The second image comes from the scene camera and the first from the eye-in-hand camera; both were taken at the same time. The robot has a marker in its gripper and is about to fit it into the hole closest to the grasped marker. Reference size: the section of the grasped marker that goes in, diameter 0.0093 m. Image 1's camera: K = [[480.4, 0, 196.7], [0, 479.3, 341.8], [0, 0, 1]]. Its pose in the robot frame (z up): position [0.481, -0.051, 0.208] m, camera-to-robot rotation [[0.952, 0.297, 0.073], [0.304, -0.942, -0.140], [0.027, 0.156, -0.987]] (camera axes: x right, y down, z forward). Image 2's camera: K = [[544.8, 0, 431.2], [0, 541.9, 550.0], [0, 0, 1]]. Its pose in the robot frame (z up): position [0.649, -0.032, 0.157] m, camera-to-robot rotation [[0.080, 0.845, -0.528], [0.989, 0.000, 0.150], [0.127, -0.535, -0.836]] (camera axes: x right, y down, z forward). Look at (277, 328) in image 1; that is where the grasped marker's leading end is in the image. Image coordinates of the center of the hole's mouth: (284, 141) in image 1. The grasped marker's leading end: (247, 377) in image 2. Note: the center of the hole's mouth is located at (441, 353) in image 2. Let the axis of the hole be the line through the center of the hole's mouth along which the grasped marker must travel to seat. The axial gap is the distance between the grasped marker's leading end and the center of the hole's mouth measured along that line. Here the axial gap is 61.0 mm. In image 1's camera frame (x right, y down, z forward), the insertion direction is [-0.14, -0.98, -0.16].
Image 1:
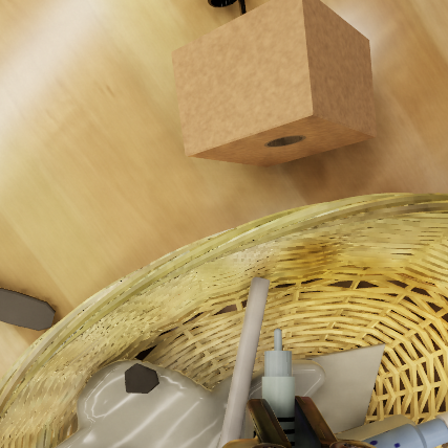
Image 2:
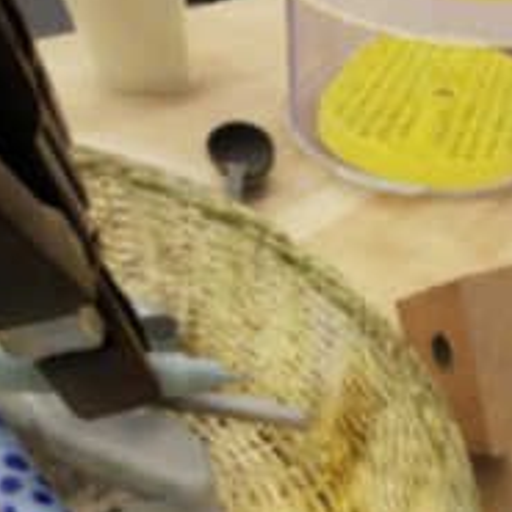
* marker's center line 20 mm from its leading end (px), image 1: (278, 386)
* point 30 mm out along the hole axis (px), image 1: (294, 233)
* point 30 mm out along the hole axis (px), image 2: (358, 375)
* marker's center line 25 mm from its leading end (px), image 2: (152, 374)
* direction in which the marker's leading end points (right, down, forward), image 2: [0.87, -0.12, 0.48]
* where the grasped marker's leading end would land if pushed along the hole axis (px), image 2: (427, 331)
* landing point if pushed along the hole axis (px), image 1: (256, 144)
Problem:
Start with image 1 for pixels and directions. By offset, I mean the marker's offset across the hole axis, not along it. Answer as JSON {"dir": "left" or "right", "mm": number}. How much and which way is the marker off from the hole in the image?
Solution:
{"dir": "left", "mm": 9.2}
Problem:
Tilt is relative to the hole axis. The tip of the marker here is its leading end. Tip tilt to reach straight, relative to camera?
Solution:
15° toward the camera.
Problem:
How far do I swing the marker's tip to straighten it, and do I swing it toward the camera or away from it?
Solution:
15°, toward the camera
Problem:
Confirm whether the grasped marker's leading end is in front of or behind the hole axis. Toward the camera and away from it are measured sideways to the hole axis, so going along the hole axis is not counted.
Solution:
in front
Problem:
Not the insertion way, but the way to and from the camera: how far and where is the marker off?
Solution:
3.4 mm too close to the camera
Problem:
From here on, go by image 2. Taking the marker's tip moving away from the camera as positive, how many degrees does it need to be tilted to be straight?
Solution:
-3°
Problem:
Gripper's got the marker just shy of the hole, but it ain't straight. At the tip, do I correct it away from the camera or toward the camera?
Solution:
Toward
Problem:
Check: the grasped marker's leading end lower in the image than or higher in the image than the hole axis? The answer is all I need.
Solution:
higher
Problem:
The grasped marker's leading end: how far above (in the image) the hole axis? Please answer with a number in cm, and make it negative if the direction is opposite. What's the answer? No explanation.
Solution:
0.76
